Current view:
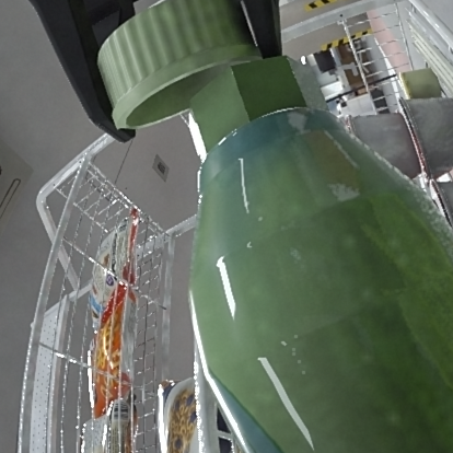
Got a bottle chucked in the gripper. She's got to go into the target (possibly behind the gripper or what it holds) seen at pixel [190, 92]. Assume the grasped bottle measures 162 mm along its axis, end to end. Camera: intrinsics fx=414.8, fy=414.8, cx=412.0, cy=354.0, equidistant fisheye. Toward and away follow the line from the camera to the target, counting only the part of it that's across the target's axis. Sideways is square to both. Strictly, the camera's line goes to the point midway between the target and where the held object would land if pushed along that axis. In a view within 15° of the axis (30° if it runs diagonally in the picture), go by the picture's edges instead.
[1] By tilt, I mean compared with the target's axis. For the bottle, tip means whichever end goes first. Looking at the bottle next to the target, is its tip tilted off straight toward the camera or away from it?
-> Its tip is tilted off away from the camera.
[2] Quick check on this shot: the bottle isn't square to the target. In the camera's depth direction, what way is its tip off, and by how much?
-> Away from the camera, 21°
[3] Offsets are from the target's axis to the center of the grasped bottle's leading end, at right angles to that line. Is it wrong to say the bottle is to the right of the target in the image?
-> No
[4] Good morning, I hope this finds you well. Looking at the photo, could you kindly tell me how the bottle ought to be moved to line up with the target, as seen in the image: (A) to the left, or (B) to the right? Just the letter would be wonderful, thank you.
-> A
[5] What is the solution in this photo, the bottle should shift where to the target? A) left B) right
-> A
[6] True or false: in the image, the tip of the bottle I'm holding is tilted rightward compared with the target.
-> True
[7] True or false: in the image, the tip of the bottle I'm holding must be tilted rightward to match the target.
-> False
